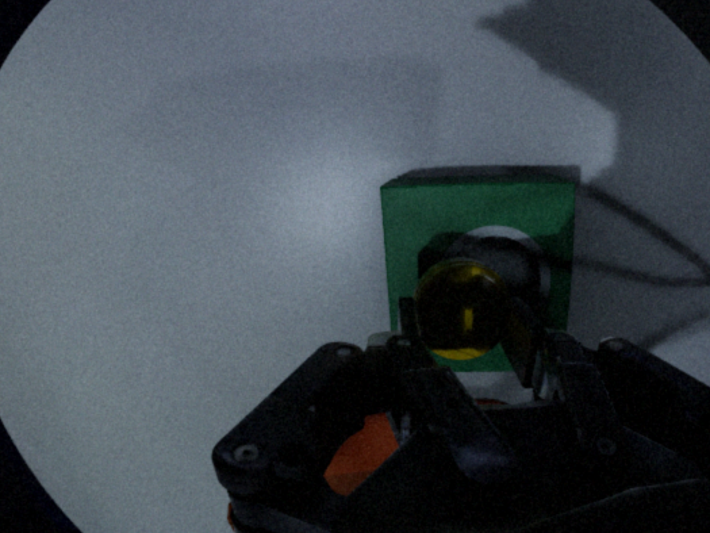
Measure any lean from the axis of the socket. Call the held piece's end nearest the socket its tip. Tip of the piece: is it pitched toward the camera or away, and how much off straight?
Away, 4°
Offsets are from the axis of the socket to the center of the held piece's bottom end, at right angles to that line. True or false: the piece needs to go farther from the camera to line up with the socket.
False
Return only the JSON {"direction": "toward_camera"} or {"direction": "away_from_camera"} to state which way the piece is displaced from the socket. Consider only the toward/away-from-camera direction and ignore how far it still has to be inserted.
{"direction": "away_from_camera"}
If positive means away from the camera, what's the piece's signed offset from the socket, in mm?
+4.9 mm
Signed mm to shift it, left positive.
-16.2 mm
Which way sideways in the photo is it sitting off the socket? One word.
left
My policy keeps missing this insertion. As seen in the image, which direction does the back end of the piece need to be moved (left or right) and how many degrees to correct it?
Left, 9 degrees
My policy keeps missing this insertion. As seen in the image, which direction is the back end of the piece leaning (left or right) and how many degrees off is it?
Right, 9 degrees
